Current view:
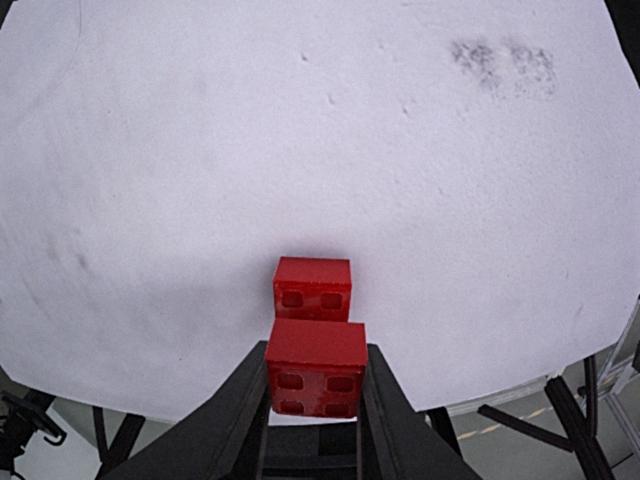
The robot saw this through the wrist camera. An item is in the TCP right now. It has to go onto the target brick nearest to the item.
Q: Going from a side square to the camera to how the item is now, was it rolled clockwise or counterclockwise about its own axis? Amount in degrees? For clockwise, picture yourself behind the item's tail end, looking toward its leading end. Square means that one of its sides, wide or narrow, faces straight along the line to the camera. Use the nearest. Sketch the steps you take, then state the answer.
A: Across its leading end, its midline runs from (277, 347) to (360, 352)
Square to the camera, that would run from (277, 346) to (360, 353)
So it's rolled about 2° counterclockwise
Answer: counterclockwise, 2 deg
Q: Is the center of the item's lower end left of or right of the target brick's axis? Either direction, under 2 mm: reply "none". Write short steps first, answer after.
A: Leading end at (318, 351), target brick at (311, 315)
Gap along the axis ≈ 16.5 mm
Pushed straight on, it lands at (320, 322)
Its miss has a component of 9.7 px right
Scale that way ≈ 2.44 px/mm
Offset = 9.7 / 2.44 = 4.0 mm
Answer: right
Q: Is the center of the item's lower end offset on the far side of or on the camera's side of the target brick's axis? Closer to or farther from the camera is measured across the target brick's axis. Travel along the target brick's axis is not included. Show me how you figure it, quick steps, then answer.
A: Leading end at (318, 351), target brick at (311, 315)
Gap along the axis ≈ 16.5 mm
Pushed straight on, it lands at (320, 322)
Its miss has a component of 5.6 px away from the camera
Scale that way ≈ 1.82 px/mm
Offset = 5.6 / 1.82 = 3.1 mm
Answer: far side
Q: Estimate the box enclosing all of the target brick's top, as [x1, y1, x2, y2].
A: [274, 285, 349, 341]
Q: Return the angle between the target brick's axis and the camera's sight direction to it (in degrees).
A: 40 deg
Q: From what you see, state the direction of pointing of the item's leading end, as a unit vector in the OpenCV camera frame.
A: [0.06, -0.45, 0.89]
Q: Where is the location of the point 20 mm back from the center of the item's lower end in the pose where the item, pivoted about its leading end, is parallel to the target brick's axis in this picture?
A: (315, 394)
